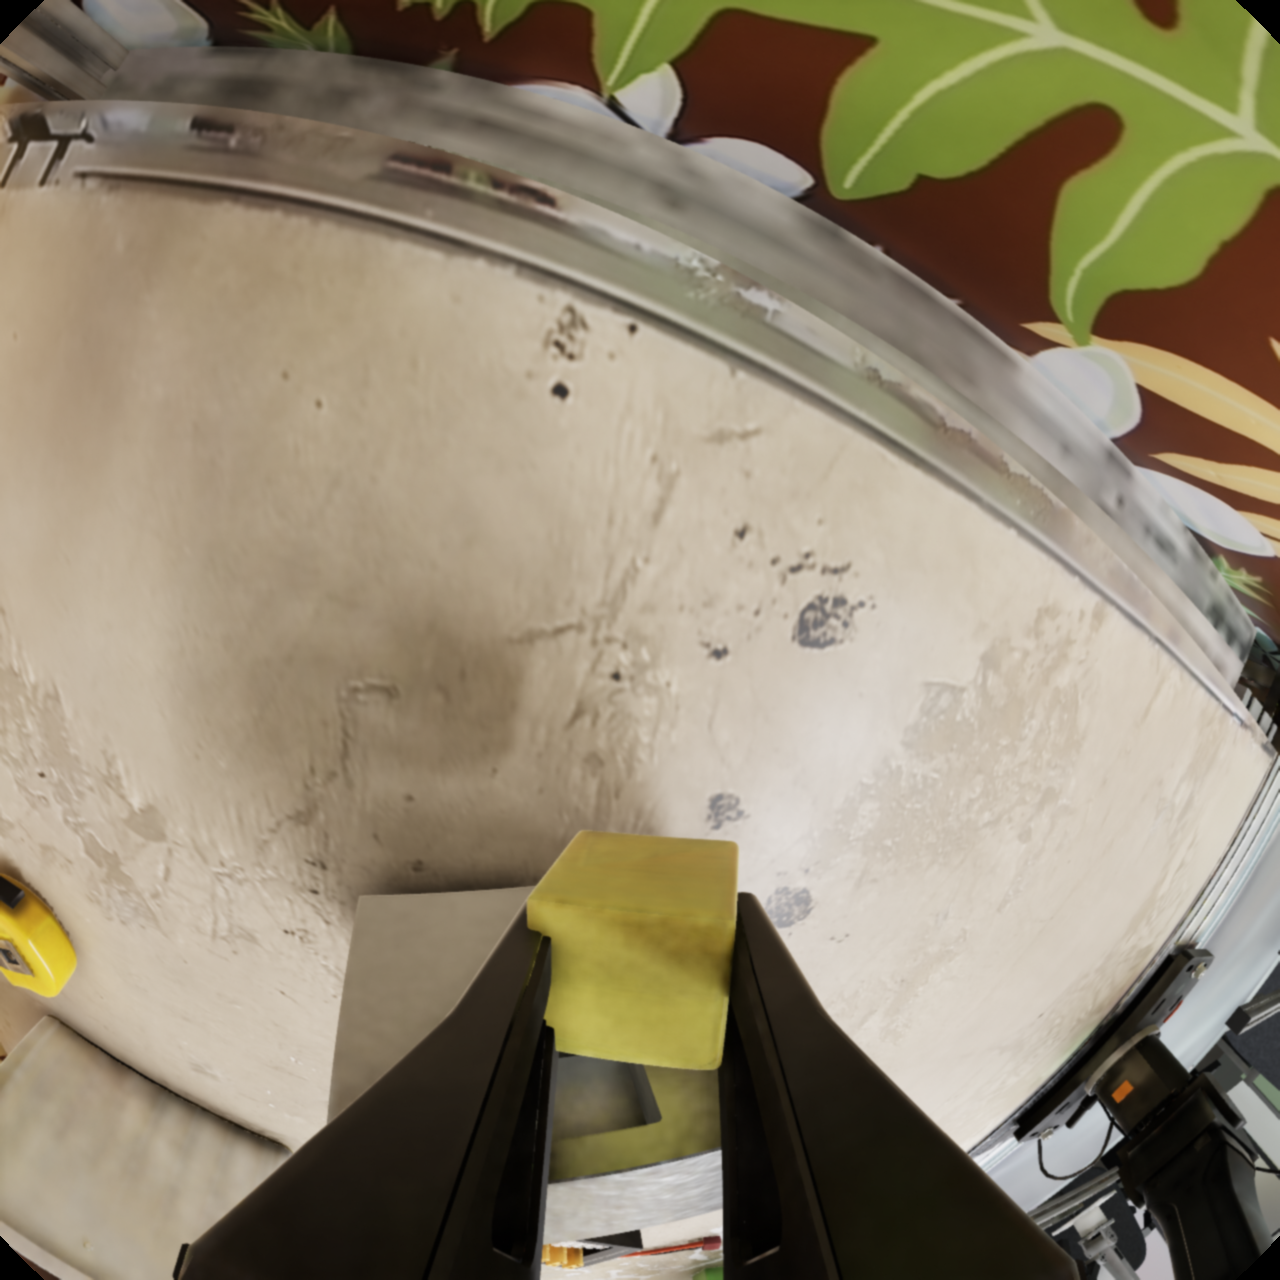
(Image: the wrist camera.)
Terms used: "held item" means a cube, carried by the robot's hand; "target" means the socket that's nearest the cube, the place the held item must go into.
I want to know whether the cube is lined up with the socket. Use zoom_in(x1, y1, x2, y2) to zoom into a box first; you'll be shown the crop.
zoom_in(400, 730, 890, 1220)
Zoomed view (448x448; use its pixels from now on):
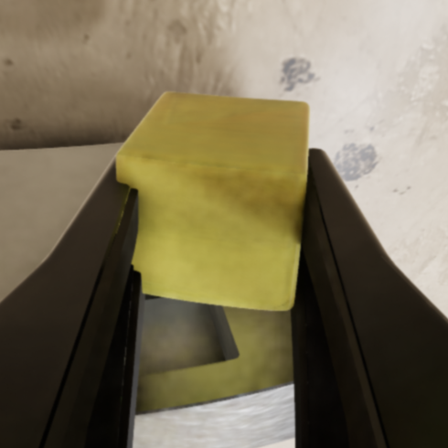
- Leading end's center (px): [220, 256]
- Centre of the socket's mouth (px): [150, 312]
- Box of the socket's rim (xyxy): [72, 251, 240, 380]
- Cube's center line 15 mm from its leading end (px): [222, 195]
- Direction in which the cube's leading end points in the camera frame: [-0.02, 1.00, 0.06]
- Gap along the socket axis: 20 mm
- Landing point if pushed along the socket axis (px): [217, 310]

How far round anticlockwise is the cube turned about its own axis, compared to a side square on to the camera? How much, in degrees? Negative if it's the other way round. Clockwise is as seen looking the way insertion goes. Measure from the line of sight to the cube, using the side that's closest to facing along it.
-9

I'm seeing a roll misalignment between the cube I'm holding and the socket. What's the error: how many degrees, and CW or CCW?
25° CW

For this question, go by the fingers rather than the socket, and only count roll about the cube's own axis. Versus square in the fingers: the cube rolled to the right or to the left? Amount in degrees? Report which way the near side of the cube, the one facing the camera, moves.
Left, 10°

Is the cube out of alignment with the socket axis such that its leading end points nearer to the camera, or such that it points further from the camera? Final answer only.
Nearer

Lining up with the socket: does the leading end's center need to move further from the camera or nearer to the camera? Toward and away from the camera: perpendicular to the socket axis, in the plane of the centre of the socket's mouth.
Nearer
